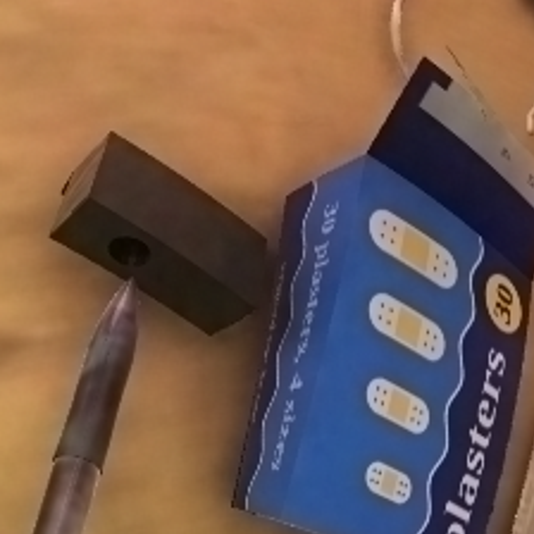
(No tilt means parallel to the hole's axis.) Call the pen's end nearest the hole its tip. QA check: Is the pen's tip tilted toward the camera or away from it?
The tip is tilted 4° toward the camera.
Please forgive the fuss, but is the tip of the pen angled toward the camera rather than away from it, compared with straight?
Yes
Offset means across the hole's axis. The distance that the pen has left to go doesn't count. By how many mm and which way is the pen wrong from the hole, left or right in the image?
2.2 mm right
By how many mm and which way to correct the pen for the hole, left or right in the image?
2.2 mm left
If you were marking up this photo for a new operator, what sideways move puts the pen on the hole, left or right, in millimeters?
Left, 2.2 mm
